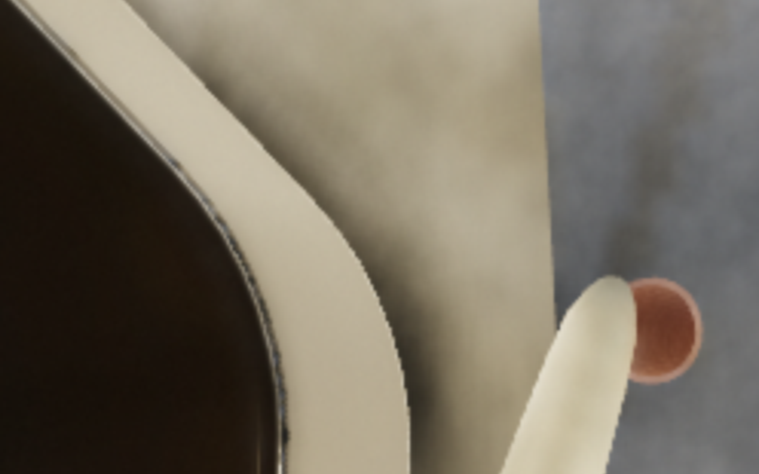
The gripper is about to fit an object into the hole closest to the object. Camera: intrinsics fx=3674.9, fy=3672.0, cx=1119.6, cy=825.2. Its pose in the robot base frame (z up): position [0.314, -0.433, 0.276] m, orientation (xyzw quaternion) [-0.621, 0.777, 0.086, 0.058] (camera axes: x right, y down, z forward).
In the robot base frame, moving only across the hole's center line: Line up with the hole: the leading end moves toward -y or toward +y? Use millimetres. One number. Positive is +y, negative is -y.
-1.9

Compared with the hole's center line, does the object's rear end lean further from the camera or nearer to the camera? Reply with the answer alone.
Nearer

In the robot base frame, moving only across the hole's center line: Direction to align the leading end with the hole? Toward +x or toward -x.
-x

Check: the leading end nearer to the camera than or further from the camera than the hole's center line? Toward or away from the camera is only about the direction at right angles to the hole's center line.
Further

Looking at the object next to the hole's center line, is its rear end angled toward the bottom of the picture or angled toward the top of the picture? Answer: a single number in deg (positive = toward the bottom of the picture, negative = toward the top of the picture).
+11

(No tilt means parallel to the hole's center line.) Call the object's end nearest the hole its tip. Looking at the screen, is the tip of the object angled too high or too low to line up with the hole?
Too high

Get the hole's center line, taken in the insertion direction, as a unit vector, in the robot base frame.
[0.00, 0.00, -1.00]

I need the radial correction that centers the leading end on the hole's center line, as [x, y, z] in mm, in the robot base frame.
[-3.4, -1.9, 0.0]
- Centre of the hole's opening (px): (651, 330)
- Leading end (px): (613, 291)
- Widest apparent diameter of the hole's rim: 92 px
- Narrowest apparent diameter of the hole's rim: 86 px
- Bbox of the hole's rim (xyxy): [608, 284, 695, 376]
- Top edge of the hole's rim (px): (661, 285)
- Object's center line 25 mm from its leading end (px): (589, 359)

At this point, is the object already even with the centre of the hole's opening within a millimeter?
Yes
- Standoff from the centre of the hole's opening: 0.9 mm
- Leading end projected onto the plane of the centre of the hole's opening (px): (617, 292)
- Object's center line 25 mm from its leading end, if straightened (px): (489, 261)
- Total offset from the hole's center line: 3.9 mm
